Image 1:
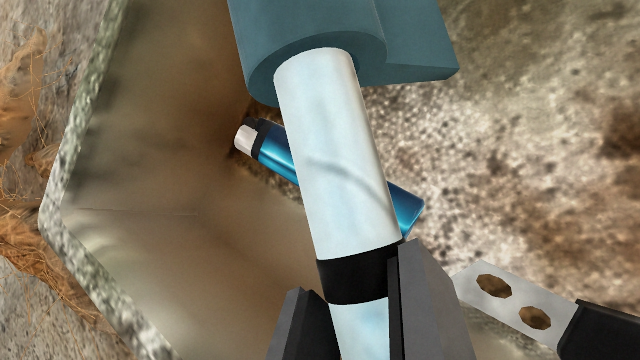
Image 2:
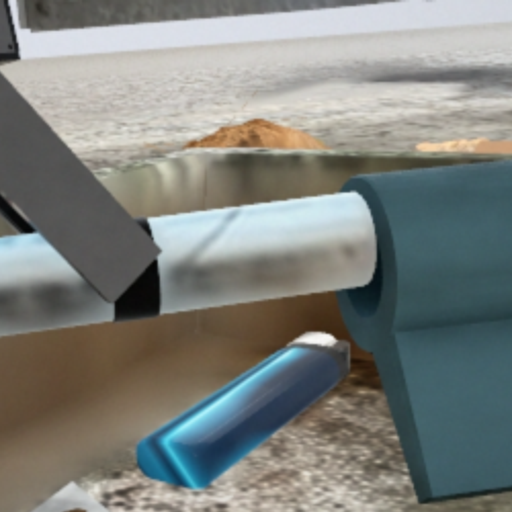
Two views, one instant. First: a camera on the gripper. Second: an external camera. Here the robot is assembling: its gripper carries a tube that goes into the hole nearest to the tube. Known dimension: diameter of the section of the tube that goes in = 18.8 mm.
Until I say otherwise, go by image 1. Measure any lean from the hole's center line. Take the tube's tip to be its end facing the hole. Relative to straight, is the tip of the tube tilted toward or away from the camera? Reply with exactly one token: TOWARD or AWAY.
TOWARD

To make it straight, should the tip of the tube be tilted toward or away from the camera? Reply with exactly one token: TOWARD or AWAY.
AWAY

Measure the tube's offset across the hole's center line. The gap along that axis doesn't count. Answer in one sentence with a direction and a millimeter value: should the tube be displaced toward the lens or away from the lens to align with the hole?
It should be displaced 5.8 mm away from the lens.

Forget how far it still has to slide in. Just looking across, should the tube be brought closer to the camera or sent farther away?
farther away

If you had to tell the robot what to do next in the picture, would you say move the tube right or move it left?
I'd say move it right.
